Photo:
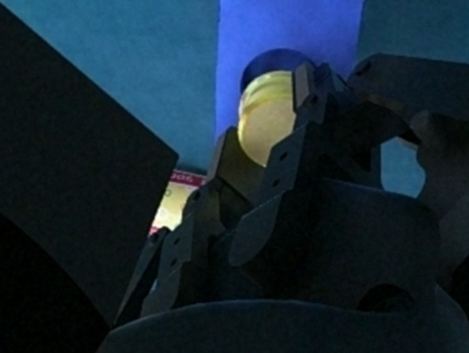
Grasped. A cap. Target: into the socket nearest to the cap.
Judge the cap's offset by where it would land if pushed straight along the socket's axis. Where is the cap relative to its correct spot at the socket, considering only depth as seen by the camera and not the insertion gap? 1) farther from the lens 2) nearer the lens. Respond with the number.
1
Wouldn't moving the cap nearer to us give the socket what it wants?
Yes
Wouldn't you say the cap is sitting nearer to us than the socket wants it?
No
